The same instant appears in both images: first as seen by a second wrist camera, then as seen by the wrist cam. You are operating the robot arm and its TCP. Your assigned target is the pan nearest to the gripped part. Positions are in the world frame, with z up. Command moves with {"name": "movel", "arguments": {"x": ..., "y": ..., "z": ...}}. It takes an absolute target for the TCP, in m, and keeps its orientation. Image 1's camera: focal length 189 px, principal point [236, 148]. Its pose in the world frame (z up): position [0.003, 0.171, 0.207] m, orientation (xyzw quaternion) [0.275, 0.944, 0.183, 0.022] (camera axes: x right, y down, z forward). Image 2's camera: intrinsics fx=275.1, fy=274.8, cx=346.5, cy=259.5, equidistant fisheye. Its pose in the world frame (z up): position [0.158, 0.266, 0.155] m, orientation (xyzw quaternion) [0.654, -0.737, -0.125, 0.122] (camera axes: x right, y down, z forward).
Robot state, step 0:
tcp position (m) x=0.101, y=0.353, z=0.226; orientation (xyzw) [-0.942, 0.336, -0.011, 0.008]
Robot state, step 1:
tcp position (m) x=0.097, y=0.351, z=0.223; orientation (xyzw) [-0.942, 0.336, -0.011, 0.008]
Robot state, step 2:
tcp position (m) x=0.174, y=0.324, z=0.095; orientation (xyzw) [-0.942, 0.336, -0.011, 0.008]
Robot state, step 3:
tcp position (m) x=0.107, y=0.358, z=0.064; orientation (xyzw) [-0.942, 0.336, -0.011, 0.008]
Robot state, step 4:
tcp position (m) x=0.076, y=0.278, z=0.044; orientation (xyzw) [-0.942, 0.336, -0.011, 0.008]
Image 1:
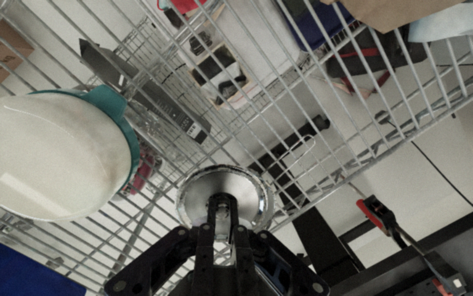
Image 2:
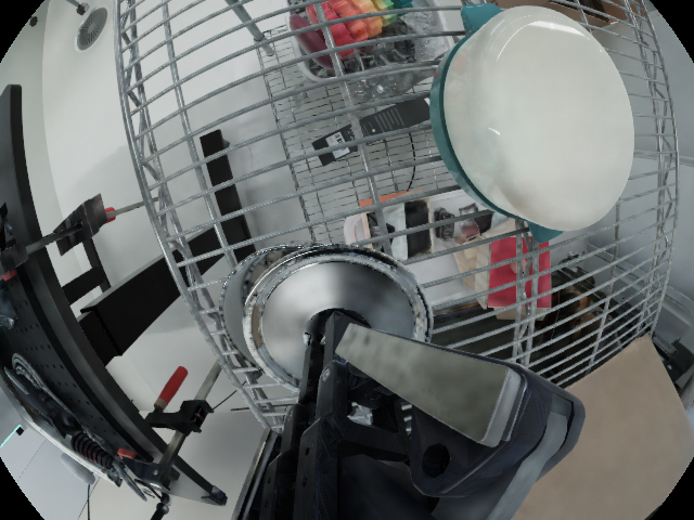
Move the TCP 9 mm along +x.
{"name": "movel", "arguments": {"x": 0.085, "y": 0.278, "z": 0.044}}
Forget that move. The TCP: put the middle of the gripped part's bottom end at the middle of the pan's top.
{"name": "movel", "arguments": {"x": 0.072, "y": 0.302, "z": 0.029}}
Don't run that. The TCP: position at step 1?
x=0.097, y=0.351, z=0.223
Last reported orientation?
[-0.942, 0.336, -0.011, 0.008]
